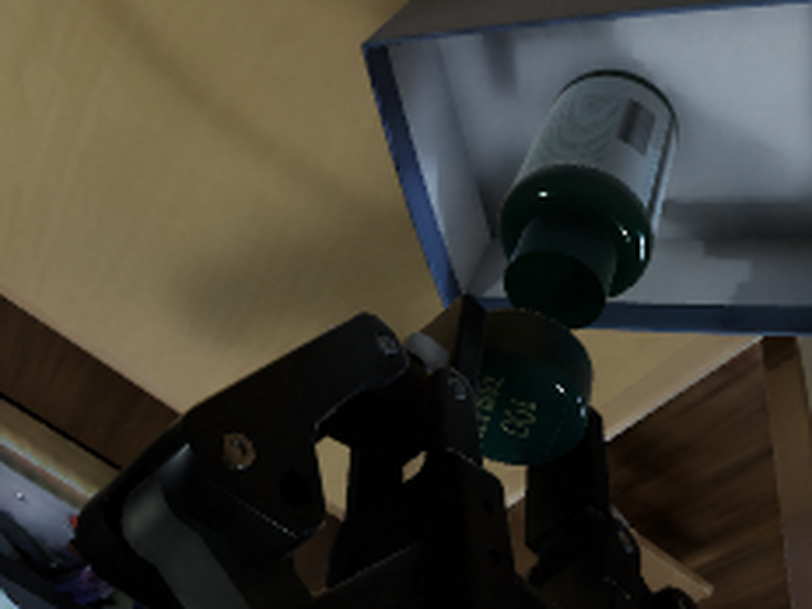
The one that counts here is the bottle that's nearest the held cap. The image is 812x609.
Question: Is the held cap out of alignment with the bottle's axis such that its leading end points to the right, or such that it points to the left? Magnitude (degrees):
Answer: Left, 3 deg
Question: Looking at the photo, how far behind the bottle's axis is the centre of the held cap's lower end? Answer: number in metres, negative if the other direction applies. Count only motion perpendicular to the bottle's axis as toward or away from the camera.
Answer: +0.0006
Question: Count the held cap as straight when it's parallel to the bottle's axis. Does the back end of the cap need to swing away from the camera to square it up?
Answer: Yes
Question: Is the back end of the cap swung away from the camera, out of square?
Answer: No
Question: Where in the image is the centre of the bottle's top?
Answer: (553,291)
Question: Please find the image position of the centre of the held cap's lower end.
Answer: (519,364)
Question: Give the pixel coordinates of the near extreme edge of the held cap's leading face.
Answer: (538,311)
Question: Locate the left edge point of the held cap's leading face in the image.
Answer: (450,340)
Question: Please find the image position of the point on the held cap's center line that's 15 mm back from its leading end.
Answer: (508,406)
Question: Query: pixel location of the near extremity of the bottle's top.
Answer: (567,254)
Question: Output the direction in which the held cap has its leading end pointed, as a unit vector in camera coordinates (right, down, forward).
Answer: [0.22, -0.51, 0.83]
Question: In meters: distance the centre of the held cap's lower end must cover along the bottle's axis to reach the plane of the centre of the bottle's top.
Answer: 0.0303 m
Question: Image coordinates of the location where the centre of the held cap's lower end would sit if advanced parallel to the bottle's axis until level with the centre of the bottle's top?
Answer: (547,291)
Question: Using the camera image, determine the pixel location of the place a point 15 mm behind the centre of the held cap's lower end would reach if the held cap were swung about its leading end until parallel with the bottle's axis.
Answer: (504,407)
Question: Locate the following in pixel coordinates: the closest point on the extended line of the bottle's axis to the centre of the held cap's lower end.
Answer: (526,365)
